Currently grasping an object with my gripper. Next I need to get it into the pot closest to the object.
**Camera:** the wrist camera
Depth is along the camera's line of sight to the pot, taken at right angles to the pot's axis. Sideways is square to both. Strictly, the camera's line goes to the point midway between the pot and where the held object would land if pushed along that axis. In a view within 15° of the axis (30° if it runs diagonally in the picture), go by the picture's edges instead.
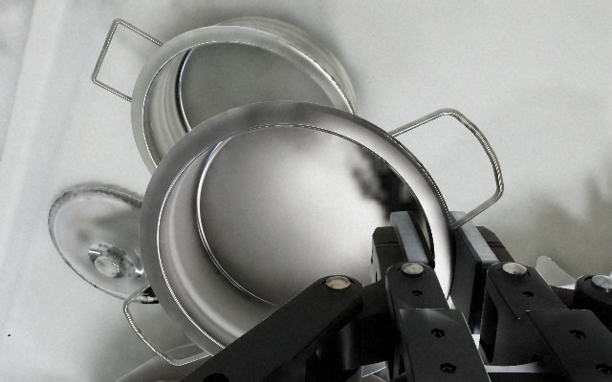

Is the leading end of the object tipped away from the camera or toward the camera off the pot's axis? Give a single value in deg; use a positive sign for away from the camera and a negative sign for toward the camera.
14
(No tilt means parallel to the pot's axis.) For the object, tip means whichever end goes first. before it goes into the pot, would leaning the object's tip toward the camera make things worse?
no
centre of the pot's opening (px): (242, 146)
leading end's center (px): (304, 219)
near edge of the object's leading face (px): (359, 118)
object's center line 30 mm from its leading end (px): (291, 260)
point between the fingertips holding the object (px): (425, 240)
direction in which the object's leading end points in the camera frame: [0.14, -0.37, 0.92]
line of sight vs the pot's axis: 36°
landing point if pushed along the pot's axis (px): (320, 174)
